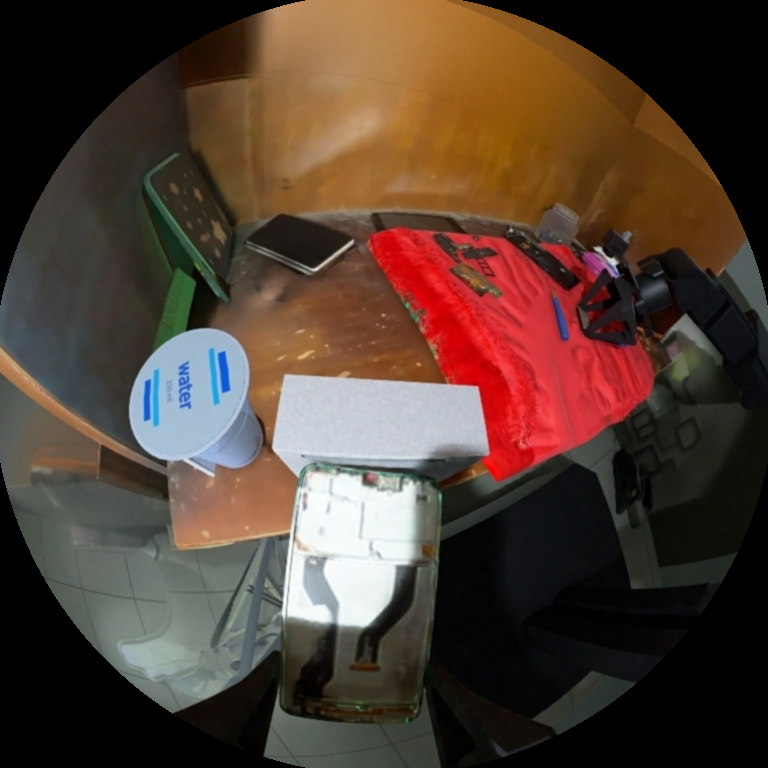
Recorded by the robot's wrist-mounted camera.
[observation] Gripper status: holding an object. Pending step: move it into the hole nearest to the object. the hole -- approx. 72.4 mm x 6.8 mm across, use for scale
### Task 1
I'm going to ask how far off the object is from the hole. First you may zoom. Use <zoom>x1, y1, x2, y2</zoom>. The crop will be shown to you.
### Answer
<zoom>190, 430, 520, 760</zoom>
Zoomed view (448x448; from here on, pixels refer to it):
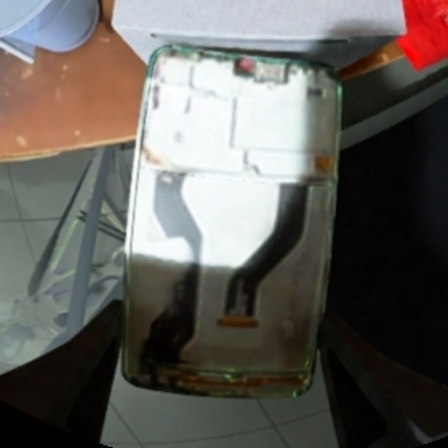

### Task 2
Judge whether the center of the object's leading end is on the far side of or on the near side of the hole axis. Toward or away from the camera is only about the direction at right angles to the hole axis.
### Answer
far side

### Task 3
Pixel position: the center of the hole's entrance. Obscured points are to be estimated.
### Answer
[253, 41]

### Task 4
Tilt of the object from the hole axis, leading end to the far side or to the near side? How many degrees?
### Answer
0°

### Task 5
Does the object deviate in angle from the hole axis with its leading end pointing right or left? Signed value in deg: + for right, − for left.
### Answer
+5

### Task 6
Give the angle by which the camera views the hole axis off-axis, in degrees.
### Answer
76

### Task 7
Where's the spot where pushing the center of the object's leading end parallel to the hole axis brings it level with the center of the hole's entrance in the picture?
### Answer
[248, 45]

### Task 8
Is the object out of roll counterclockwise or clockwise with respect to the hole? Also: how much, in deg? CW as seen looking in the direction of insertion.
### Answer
1° counterclockwise

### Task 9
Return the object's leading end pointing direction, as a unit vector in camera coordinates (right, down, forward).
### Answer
[0.08, -0.86, 0.50]
